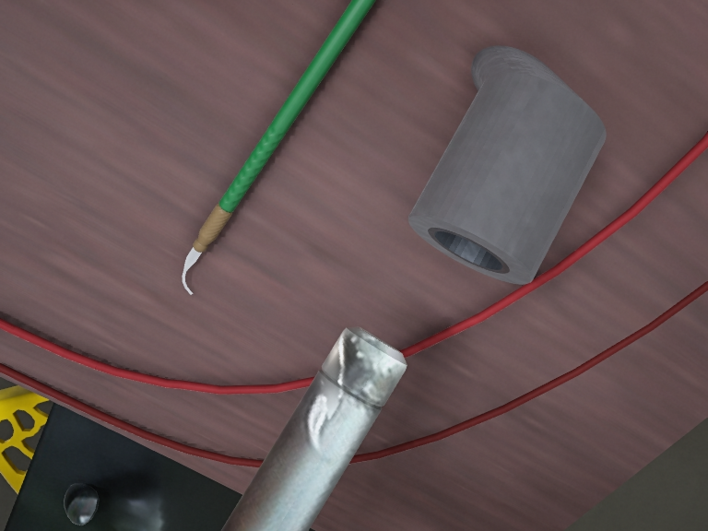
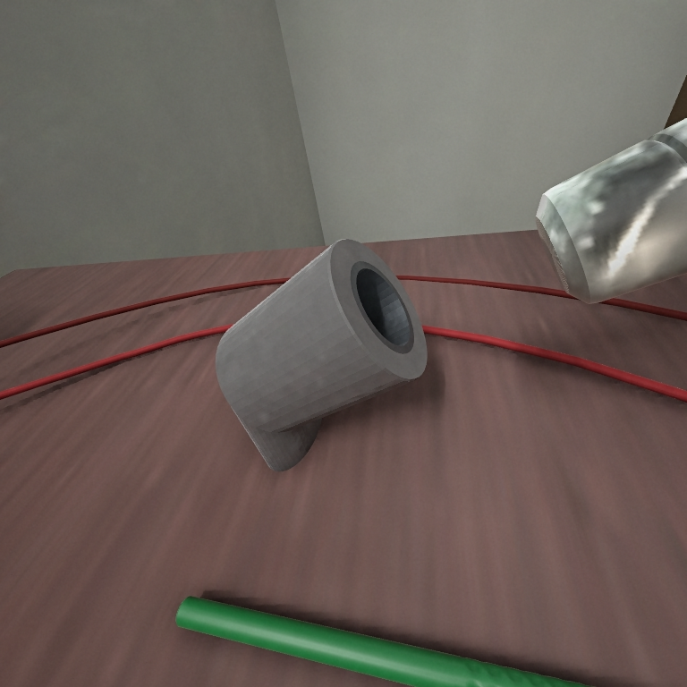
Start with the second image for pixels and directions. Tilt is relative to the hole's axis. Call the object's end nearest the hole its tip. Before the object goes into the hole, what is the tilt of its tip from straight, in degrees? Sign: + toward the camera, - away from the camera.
+3°
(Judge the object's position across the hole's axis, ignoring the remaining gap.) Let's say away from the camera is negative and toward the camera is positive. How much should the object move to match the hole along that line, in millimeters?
-6.7 mm
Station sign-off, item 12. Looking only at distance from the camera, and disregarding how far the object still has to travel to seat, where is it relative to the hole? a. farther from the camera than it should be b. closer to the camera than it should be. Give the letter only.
b
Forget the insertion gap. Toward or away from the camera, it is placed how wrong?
Too much toward the camera
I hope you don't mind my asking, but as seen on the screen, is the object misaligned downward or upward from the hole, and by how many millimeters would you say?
Downward, 7.7 mm
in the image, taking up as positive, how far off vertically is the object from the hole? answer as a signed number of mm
-7.7 mm
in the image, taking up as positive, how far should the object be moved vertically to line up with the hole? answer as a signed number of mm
+7.7 mm
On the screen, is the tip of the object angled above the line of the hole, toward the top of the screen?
Yes
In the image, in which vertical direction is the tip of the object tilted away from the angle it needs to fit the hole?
Up
